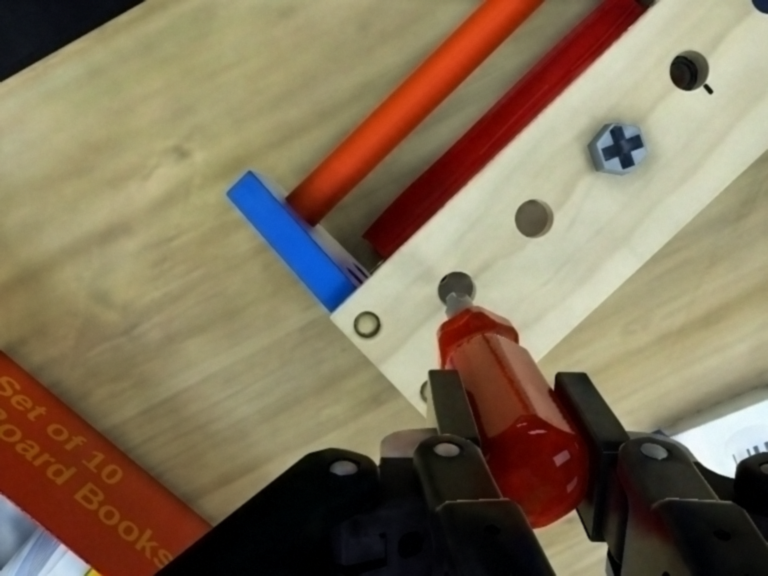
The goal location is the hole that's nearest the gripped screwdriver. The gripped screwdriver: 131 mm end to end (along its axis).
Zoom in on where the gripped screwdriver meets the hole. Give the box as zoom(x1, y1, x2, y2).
zoom(400, 260, 500, 360)
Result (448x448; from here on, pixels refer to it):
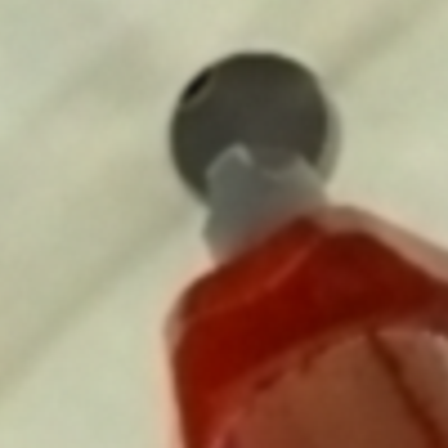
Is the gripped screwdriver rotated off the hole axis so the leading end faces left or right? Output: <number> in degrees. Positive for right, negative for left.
-1
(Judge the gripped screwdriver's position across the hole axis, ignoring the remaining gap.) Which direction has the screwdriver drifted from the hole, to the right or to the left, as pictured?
It has drifted to the left.
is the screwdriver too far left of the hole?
yes
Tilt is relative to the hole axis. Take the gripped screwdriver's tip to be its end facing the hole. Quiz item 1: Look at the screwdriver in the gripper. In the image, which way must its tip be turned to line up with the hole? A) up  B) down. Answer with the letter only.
B
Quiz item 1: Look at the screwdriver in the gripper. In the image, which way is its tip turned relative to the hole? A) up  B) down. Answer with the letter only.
A
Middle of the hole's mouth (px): (256, 136)
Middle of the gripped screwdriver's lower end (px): (244, 167)
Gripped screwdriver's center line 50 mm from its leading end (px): (331, 368)
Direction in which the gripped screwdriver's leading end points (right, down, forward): [-0.02, -0.26, 0.96]
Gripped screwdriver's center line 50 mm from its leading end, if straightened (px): (318, 258)
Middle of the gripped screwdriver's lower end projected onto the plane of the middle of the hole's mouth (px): (231, 151)
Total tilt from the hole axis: 9 deg
